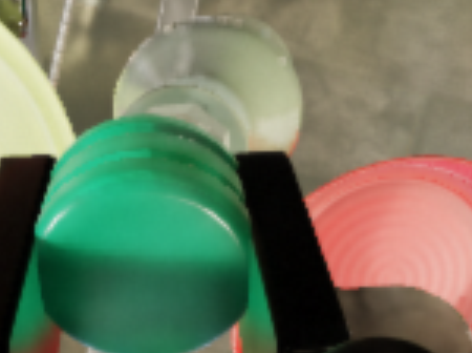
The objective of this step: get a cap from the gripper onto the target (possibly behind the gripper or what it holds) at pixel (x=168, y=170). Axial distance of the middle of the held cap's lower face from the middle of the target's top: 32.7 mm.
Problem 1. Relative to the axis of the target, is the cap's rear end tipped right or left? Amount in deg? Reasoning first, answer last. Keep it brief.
Leading end at (147, 204)
10 mm back along its center line: (145, 247)
If it were straight, that would be at (131, 228)
The difference has a component of 13.0 px right
At about 8.71 px/mm, that's 13.0 / 8.71 = 1.5 mm
Its rear end leans asin(1.5 / 10) = 9° that way, so its leading end points left
Answer: 9° right

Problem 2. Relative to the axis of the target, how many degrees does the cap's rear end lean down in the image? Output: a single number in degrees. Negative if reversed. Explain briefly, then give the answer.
Leading end at (147, 204)
10 mm back along its center line: (145, 247)
If it were straight, that would be at (131, 228)
The difference has a component of 19.8 px down in the image
At about 8.22 px/mm, that's 19.8 / 8.22 = 2.4 mm
Its rear end leans asin(2.4 / 10) = 14° that way, so its leading end points up in the image
Answer: 14

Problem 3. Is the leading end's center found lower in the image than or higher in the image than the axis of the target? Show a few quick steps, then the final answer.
Leading end at (147, 204), target at (168, 170)
Gap along the axis ≈ 32.7 mm
Pushed straight on, it lands at (181, 153)
Its miss has a component of 17.6 px up in the image
Scale that way ≈ 5.75 px/mm
Offset = 17.6 / 5.75 = 3.1 mm
Answer: Higher
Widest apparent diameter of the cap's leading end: 202 px
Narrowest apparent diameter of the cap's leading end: 173 px
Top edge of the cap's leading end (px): (147, 112)
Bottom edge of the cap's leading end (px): (147, 286)
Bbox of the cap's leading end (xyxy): [46, 112, 248, 286]
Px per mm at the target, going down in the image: 5.7
